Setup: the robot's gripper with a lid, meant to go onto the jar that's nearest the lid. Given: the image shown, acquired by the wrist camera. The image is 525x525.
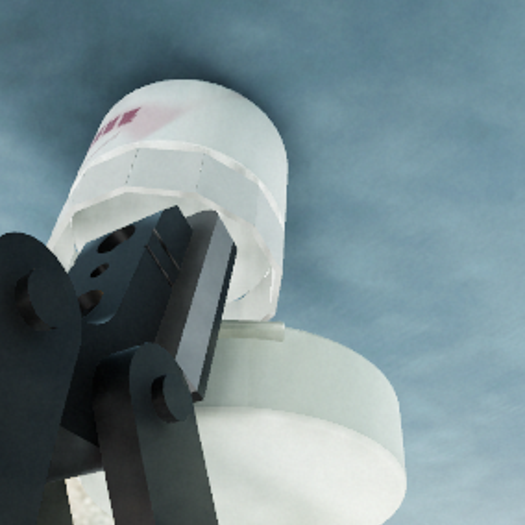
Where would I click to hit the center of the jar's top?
[161, 281]
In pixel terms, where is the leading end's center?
[245, 418]
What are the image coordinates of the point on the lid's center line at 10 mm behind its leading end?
[242, 468]
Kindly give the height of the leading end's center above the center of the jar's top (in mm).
33.9
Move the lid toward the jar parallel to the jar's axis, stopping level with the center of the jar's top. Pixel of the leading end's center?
[257, 280]
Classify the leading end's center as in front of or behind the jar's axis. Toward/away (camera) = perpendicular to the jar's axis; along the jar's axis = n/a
in front
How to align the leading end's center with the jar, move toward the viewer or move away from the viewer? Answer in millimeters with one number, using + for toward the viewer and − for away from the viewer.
-5.1
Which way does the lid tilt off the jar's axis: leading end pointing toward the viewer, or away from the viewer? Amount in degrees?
1° away
